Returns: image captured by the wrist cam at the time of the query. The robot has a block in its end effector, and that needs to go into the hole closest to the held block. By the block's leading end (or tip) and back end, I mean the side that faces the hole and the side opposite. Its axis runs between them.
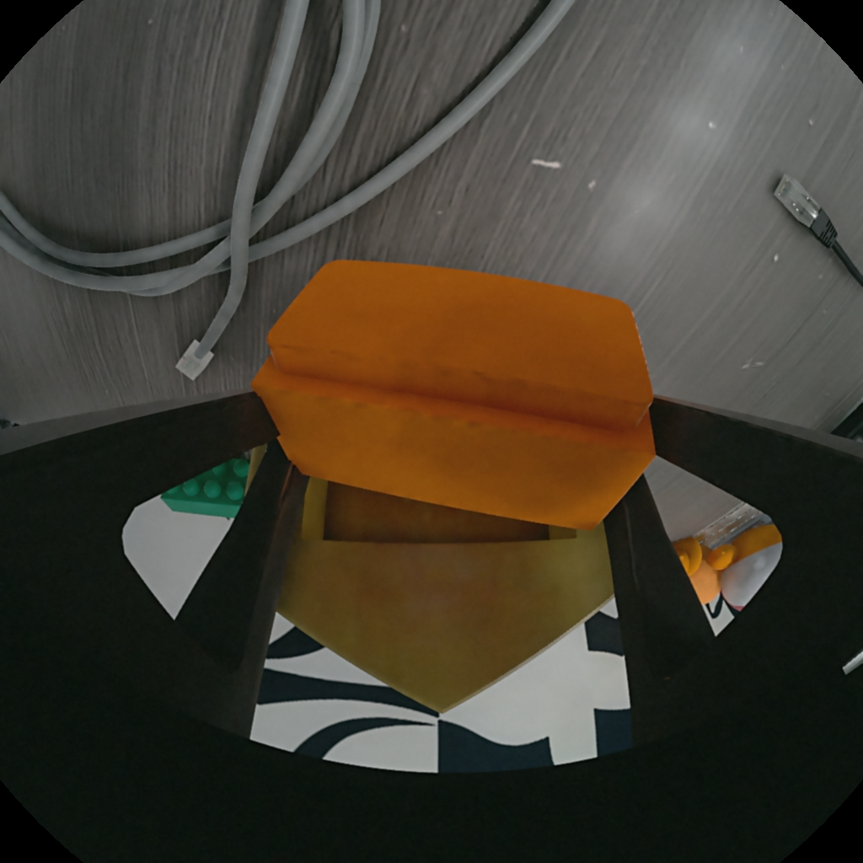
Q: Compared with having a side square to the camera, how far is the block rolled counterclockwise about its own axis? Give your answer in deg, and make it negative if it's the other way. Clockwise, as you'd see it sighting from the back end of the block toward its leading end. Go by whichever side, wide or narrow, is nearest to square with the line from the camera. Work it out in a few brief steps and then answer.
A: Across its leading end, its midline runs from (322,414) to (592,464)
Square to the camera, that would run from (317,427) to (591,450)
So it's rolled about 7° clockwise
Final answer: -7
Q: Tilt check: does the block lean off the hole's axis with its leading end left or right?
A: Right
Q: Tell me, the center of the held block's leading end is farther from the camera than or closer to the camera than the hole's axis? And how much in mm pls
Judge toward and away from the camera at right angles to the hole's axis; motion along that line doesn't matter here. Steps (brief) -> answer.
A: Leading end at (454,439), hole at (440,471)
Gap along the axis ≈ 10.8 mm
Pushed straight in, it lands at (451,457)
Its miss has a component of 15.4 px farther from the camera
Scale that way ≈ 3.73 px/mm
Offset = 15.4 / 3.73 = 4.1 mm
Final answer: 4.1 mm farther
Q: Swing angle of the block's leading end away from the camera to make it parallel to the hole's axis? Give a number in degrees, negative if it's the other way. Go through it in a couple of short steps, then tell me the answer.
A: Leading end at (454,439)
30 mm back along its center line: (462,333)
If it were straight, that would be at (469,357)
The difference has a component of 24.0 px farther from the camera
At about 4.71 px/mm, that's 24.0 / 4.71 = 5.1 mm
Its back end leans asin(5.1 / 30) = 10° that way, so its leading end points closer to the camera
Final answer: 10
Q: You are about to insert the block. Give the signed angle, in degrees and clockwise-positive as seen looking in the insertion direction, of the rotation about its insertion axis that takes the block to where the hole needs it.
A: -13°
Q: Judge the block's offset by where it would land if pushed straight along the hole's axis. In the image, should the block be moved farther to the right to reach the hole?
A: No
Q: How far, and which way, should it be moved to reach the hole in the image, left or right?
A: 2.0 mm left
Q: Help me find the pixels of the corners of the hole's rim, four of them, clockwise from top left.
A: (317,407), (559,410), (577,538), (301,538)
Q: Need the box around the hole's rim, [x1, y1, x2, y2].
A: [301, 407, 577, 538]
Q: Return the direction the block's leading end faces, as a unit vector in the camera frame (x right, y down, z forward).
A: [0.00, 0.60, 0.80]
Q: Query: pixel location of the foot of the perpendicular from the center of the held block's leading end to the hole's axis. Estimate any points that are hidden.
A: (443,454)
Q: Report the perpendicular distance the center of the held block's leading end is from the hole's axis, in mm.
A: 4.6
